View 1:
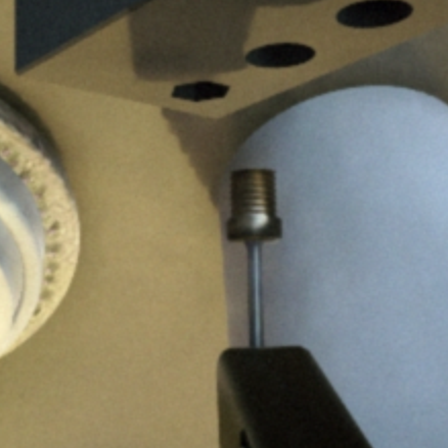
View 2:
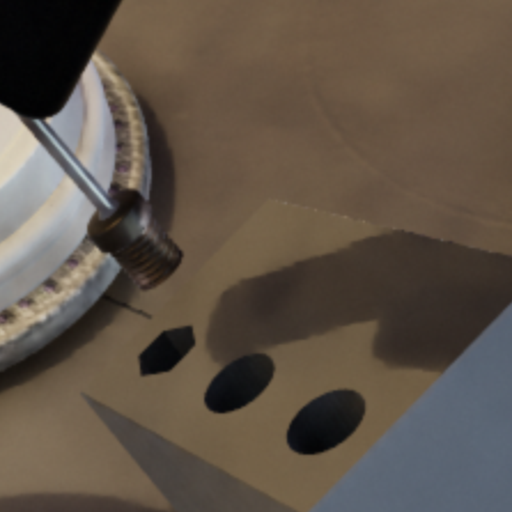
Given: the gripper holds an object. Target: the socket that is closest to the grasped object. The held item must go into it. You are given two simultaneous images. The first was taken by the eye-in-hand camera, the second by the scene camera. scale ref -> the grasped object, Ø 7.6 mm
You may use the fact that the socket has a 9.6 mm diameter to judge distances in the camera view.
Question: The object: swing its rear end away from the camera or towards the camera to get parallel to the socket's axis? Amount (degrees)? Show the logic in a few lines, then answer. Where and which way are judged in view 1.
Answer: Leading end at (252, 172)
20 mm back along its center line: (256, 317)
If it were straight, that would be at (259, 315)
The difference has a component of 2.4 px away from the camera
At about 1.19 px/mm, that's 2.4 / 1.19 = 2.0 mm
Its rear end leans asin(2.0 / 20) = 6° that way, so its leading end points towards the camera
=> 6° towards
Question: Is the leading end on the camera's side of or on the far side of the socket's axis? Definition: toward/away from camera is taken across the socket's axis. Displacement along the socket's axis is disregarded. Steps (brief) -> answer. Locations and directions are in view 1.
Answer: View 1: leading end at (252, 172), socket at (280, 55)
View 2: leading end at (160, 269), socket at (239, 383)
Let g be the gap along the axis, d the offset away from view 1's camera, and s the offset to the right in view 1
s ≈ -4.5 mm
In view 1 it looks 15.8 mm out along the axis: 0.94 g + 0.35 d = 15.8
In view 2 it looks 0.2 mm across the axis (right is positive): -0.87 d - 0.49 s = 0.2
Solving: g = 16.0 mm, d = 2.3 mm
=> far side
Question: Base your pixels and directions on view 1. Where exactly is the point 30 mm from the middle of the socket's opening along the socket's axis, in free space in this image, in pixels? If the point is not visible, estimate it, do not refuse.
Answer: (290, 266)
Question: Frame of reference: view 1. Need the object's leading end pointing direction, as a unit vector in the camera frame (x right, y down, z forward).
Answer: [0.00, -0.99, 0.13]
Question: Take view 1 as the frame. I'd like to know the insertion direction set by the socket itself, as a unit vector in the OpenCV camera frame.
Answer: [0.00, -0.97, 0.23]
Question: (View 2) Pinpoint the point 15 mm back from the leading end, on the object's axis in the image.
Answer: (80, 175)
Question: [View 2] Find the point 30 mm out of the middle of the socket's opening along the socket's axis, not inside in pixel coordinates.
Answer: (104, 195)
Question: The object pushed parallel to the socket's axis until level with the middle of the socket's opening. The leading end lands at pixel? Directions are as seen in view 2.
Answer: (227, 363)
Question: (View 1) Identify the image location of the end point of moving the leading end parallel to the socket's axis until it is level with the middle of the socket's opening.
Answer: (247, 63)
